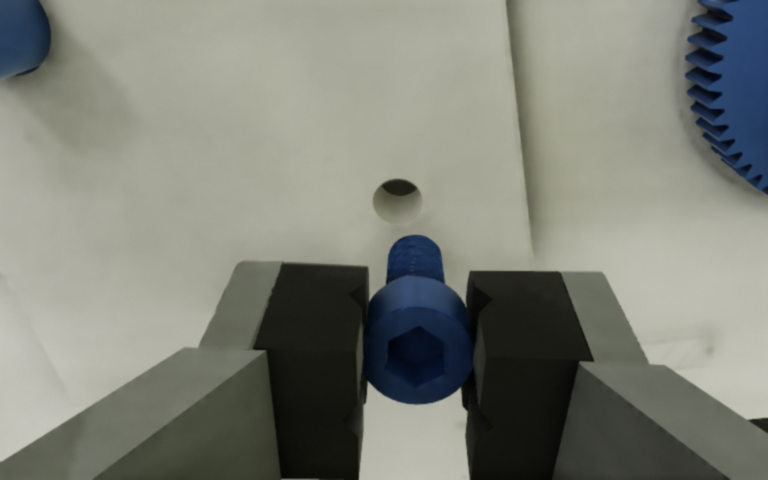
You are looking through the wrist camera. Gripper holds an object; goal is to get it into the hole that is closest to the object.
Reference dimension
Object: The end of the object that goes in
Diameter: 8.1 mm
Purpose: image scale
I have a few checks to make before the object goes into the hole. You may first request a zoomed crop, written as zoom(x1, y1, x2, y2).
zoom(310, 70, 630, 390)
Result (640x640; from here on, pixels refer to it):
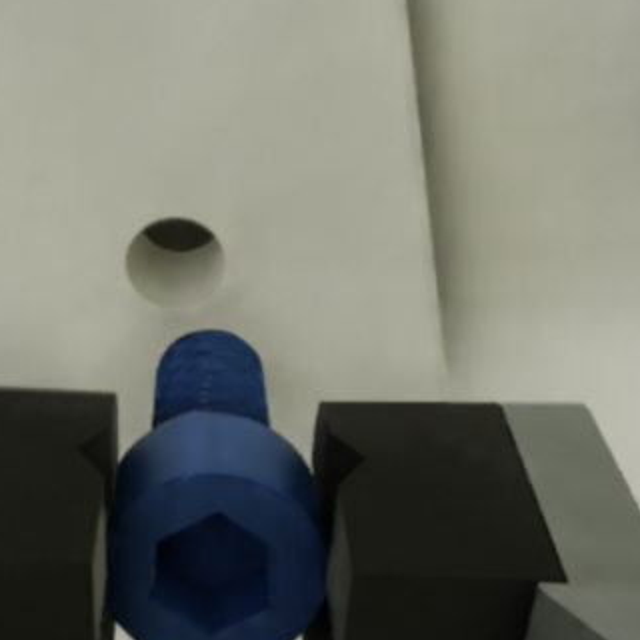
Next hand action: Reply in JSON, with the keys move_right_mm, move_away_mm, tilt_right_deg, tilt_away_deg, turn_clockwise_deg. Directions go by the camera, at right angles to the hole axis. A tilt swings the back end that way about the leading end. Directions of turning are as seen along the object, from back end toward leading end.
{"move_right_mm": -3.3, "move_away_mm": 0.3, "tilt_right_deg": -1, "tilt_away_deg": 6, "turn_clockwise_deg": 0}
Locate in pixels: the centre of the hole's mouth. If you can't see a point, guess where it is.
(175, 265)
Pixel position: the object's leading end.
(209, 375)
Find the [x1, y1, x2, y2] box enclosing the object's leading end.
[156, 325, 262, 423]
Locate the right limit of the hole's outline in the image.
(225, 267)
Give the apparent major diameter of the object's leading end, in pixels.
107
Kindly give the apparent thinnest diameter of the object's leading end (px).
97
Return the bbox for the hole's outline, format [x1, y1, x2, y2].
[126, 219, 225, 309]
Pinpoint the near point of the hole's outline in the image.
(177, 219)
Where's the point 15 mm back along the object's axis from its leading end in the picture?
(211, 466)
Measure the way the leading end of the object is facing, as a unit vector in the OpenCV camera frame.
[0.04, -0.36, 0.93]
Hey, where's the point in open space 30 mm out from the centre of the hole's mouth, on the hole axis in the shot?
(161, 439)
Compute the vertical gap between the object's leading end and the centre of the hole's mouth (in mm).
21.0
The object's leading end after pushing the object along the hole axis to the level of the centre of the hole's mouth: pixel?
(211, 264)
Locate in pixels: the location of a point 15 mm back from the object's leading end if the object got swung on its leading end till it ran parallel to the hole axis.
(207, 487)
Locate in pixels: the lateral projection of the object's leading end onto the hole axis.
(166, 376)
